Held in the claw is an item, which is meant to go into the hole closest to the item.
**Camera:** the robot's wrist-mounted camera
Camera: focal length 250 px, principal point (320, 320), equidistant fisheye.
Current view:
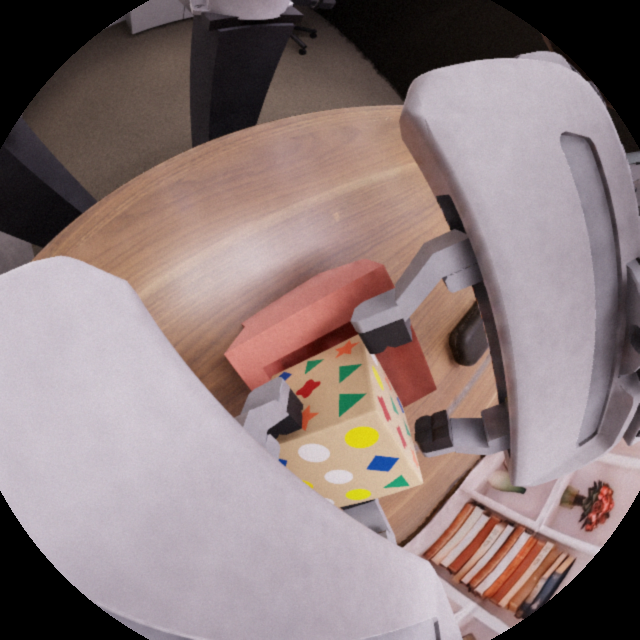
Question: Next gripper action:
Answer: Tilt the item's back end 6° to the right and 4° toward the viewer, pivoting on its leading end. Move the item 4.0 mm to the left and 3.2 mm toward the viewer. Then push it straight in.

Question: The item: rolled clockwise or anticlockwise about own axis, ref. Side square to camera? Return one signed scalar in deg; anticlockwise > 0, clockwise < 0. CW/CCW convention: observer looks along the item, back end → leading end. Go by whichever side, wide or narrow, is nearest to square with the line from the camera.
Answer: 29
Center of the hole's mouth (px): (331, 384)
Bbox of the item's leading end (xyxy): [271, 331, 402, 435]
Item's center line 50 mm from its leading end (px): (339, 464)
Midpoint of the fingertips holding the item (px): (321, 443)
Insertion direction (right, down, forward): [-0.02, -0.30, 0.95]
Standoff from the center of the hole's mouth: 4.5 mm
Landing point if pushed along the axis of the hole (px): (339, 387)
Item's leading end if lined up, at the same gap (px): (332, 388)
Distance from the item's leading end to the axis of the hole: 5.1 mm
